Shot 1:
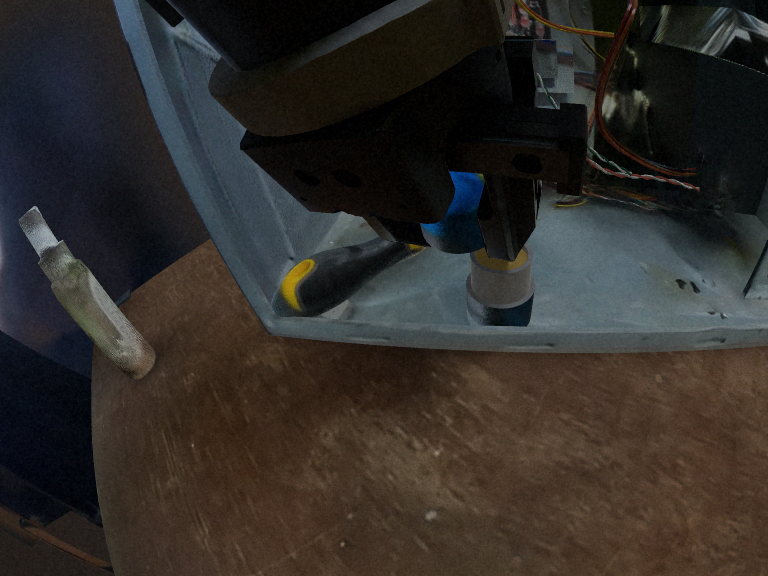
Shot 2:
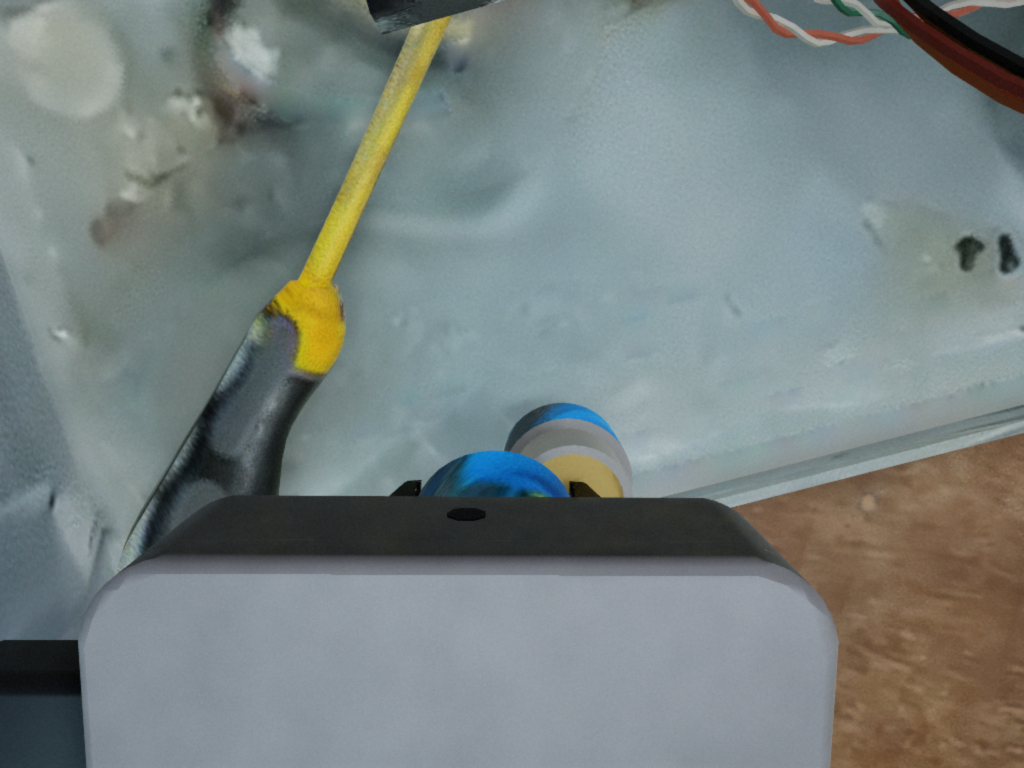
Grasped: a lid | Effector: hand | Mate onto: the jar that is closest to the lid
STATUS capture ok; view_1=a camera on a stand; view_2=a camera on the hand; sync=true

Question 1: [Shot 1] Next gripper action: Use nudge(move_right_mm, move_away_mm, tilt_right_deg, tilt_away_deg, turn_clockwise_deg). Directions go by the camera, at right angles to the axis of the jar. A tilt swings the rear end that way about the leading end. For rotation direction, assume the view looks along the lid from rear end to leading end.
nudge(16.4, -5.1, 3, 12, 0)
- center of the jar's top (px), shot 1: [501, 252]
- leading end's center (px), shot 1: [461, 225]
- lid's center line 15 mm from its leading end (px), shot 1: [456, 197]
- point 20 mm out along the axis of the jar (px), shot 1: [501, 211]
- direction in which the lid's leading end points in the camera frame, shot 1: [0.29, 0.58, 0.76]
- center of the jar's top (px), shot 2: [572, 504]
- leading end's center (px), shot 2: [494, 520]
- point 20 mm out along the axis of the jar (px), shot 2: [581, 536]
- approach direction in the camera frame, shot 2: [-0.01, -0.17, 0.99]
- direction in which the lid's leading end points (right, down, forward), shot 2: [-0.02, -0.37, 0.93]
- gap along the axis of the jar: 10.9 mm
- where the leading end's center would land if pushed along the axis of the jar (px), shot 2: [495, 504]
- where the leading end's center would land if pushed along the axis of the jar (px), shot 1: [463, 246]
